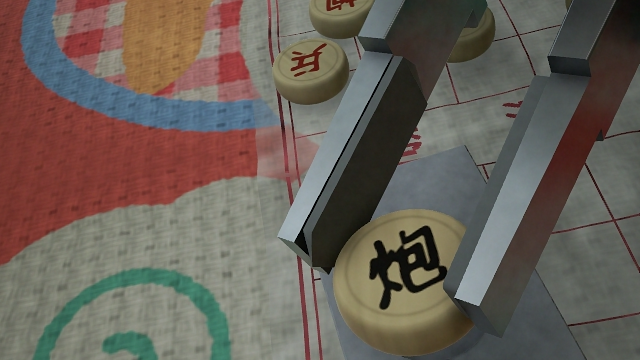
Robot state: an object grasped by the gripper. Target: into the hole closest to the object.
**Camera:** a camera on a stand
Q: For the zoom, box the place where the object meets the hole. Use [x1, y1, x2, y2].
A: [270, 120, 510, 360]
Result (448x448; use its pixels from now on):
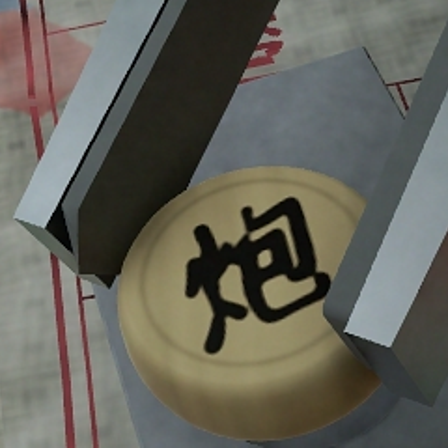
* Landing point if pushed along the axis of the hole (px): x=287, y=439
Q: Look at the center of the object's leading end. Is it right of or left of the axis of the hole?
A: Left
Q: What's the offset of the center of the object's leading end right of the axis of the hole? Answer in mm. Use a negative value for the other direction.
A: -2
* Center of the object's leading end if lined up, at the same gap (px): x=279, y=221
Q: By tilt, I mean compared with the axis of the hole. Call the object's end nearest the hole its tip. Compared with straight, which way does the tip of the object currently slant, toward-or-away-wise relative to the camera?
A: Toward the camera
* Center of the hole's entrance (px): x=293, y=339
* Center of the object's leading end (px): x=272, y=329
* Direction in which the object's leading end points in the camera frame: [0.29, 0.68, 0.67]
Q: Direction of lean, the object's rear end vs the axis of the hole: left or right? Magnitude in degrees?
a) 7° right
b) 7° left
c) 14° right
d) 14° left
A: b
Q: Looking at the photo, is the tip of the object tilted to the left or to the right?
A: To the right.
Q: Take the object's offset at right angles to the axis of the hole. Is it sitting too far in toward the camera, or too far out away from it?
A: Too far in toward the camera
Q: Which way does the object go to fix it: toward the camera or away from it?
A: Away from the camera, 13 mm.
